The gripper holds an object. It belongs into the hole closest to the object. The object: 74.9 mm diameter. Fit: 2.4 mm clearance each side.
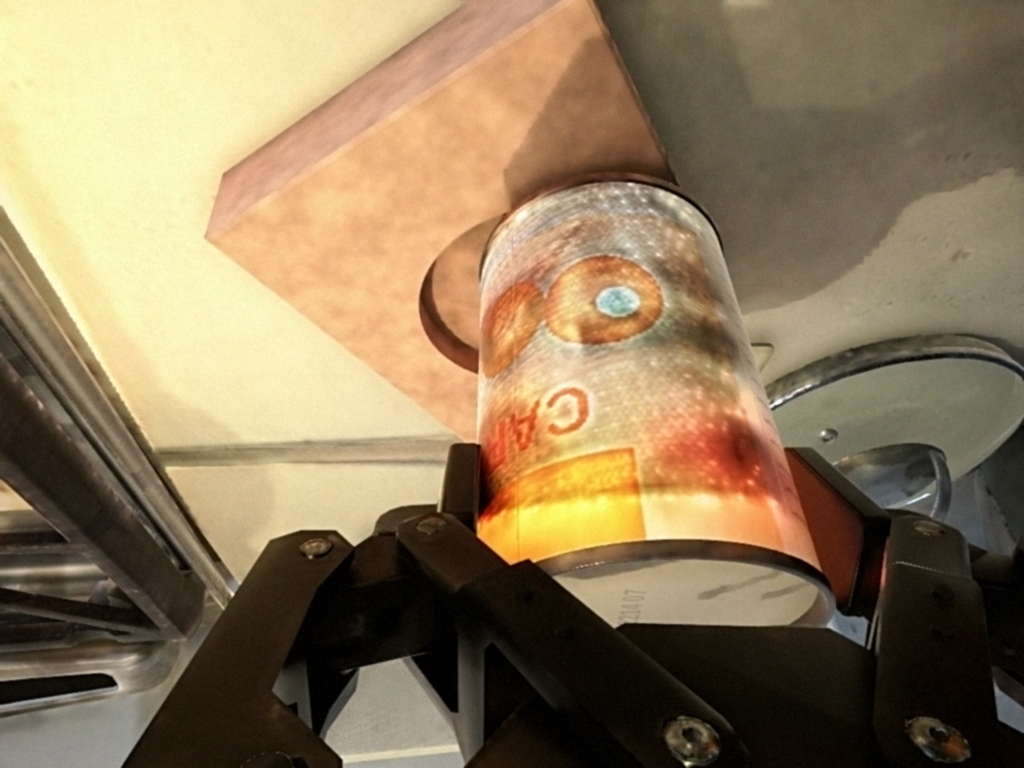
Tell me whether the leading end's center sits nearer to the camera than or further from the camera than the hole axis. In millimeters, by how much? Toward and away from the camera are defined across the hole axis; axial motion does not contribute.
nearer, 11.6 mm
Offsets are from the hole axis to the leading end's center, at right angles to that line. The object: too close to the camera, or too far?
Too close
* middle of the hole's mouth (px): (539, 305)
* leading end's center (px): (598, 276)
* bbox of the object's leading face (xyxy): [479, 172, 721, 354]
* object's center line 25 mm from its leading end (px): (606, 335)
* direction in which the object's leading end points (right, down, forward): [-0.01, -0.78, 0.62]
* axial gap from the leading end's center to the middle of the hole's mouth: 4.7 mm
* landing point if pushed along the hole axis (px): (596, 265)
